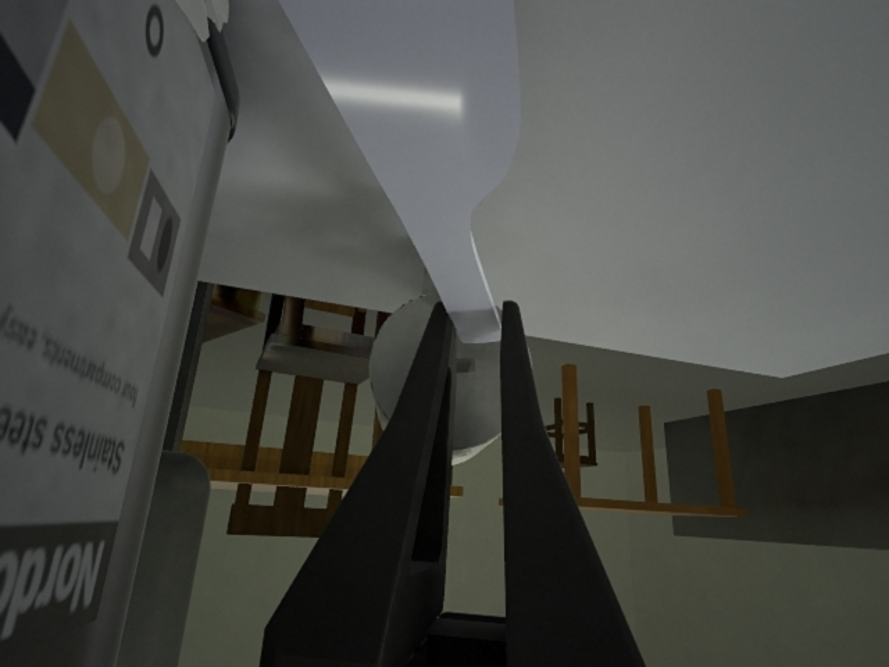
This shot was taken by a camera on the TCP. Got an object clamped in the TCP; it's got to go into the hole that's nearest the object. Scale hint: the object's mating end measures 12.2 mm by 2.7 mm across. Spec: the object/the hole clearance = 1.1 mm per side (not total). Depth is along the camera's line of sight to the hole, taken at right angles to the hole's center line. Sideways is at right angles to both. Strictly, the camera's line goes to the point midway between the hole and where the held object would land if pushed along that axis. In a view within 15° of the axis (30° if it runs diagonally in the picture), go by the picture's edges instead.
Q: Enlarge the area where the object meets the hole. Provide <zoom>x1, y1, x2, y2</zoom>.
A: <zoom>400, 260, 570, 430</zoom>
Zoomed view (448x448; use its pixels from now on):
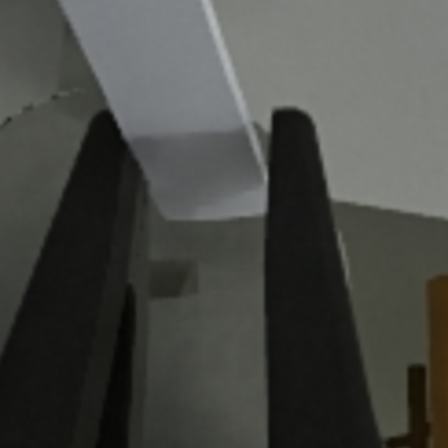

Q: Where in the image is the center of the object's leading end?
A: (219, 211)

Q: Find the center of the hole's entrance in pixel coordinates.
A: (136, 280)

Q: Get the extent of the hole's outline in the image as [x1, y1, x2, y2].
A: [74, 258, 198, 301]

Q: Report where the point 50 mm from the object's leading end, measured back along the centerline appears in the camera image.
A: (179, 68)

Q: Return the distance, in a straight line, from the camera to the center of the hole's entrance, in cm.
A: 16.1 cm

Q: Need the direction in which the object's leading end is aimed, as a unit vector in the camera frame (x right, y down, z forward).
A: [0.13, 0.23, 0.96]

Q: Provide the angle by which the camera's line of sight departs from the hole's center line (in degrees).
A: 16 deg

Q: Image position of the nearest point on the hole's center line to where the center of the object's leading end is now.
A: (142, 262)

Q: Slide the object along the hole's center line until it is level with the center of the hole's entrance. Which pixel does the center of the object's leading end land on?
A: (210, 231)

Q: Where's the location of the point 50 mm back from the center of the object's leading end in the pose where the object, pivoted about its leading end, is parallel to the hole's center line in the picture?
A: (312, 13)

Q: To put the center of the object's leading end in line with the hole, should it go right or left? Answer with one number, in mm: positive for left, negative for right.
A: 6

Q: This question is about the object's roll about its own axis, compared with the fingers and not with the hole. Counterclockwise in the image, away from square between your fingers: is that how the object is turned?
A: Yes

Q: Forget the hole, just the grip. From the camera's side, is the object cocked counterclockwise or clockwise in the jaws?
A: counterclockwise

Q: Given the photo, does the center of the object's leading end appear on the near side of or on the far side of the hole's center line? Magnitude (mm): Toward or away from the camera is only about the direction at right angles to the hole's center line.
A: far side, 9 mm

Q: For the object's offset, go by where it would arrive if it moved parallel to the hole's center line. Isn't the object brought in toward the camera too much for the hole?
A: No

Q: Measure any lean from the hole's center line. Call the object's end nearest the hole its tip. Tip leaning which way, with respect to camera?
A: Away from the camera.

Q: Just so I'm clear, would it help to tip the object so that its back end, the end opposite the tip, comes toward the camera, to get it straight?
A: No

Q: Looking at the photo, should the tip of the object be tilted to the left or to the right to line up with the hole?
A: To the left.

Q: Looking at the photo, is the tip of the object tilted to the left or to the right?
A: To the right.
